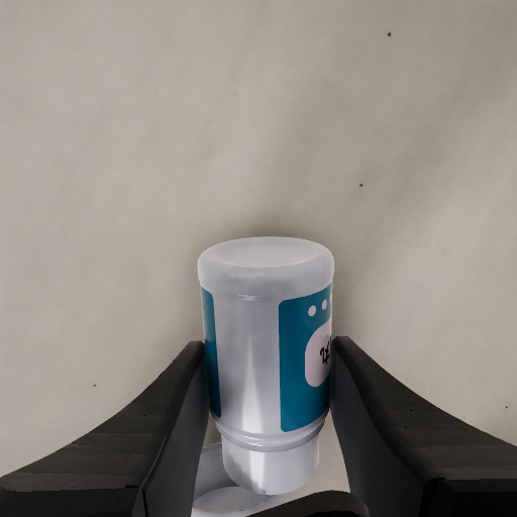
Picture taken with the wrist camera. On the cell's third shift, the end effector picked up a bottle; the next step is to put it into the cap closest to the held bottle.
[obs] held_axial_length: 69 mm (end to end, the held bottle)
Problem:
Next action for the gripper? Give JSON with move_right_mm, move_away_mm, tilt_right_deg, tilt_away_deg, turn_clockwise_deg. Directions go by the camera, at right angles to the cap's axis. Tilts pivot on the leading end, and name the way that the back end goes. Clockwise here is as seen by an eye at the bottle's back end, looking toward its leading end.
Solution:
{"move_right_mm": -13.5, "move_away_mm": -2.0, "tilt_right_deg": 1, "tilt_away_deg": 10, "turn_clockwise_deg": 0}
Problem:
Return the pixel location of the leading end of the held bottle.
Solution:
(270, 454)
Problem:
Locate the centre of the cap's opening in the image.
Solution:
(229, 472)
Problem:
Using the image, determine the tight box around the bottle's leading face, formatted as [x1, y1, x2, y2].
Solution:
[223, 421, 318, 494]
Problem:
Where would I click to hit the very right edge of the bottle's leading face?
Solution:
(318, 451)
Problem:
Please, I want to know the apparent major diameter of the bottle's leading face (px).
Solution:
96 px
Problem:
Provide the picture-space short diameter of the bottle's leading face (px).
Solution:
73 px
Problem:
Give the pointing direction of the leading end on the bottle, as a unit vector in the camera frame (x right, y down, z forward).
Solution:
[0.03, 0.96, 0.28]
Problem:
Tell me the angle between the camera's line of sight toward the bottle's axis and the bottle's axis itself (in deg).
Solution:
47°
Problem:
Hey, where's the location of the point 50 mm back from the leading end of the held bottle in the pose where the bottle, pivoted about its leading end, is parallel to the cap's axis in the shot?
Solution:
(267, 302)
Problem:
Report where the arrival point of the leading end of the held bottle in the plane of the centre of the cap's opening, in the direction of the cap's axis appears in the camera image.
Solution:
(271, 466)
